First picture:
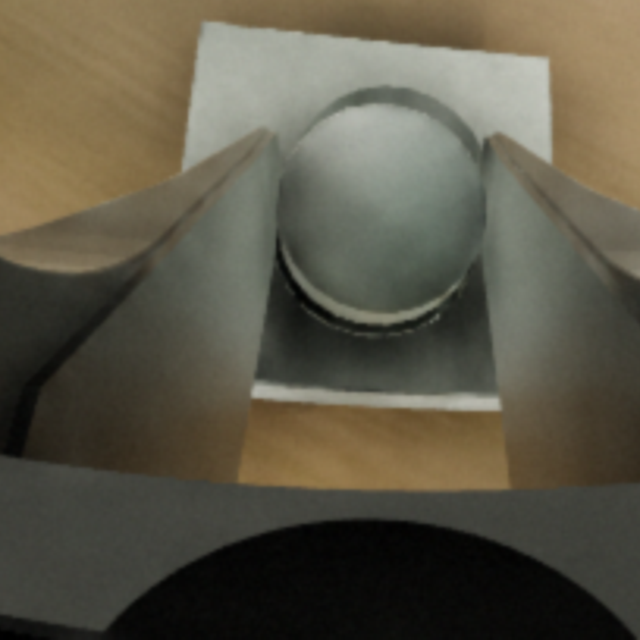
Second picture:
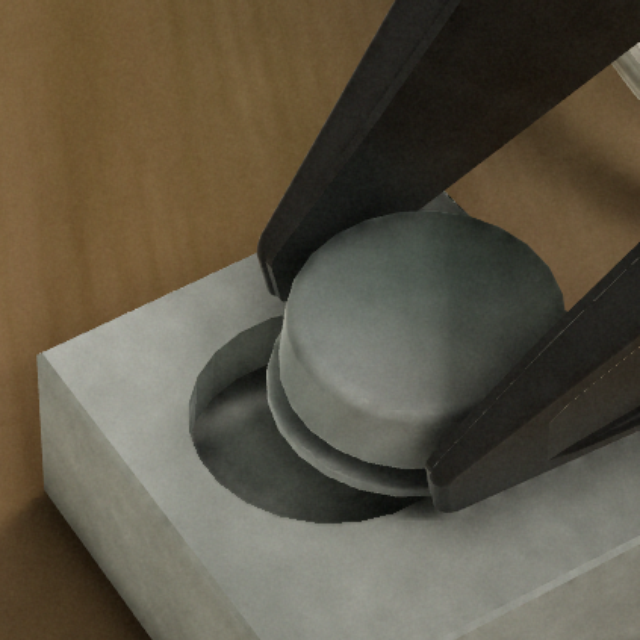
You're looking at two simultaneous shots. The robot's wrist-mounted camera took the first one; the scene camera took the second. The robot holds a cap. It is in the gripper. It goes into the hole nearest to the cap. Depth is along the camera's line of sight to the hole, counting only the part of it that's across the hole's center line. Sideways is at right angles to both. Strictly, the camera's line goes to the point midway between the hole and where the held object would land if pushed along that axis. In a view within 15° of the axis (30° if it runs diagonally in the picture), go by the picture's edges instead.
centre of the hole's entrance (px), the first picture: (392, 184)
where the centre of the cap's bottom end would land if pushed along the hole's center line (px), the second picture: (403, 397)
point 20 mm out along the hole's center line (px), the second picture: (348, 290)
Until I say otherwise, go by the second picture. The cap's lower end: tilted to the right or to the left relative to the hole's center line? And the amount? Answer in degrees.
left, 1.5°
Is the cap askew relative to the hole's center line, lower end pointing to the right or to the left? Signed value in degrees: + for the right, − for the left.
-1.5
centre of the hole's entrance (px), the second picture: (330, 411)
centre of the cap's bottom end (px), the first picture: (375, 231)
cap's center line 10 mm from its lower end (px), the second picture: (420, 329)
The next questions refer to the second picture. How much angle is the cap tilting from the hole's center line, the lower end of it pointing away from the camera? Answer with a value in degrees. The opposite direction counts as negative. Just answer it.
3.3
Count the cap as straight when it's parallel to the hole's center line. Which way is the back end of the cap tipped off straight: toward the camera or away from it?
The back end is tipped toward the camera.
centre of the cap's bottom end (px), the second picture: (406, 385)
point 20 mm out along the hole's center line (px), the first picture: (418, 142)
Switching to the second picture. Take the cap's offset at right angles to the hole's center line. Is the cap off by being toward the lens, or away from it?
Away from the lens, 3 mm.
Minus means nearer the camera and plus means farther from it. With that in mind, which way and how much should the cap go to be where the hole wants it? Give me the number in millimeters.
-3 mm
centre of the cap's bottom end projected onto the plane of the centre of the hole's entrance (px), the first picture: (372, 235)
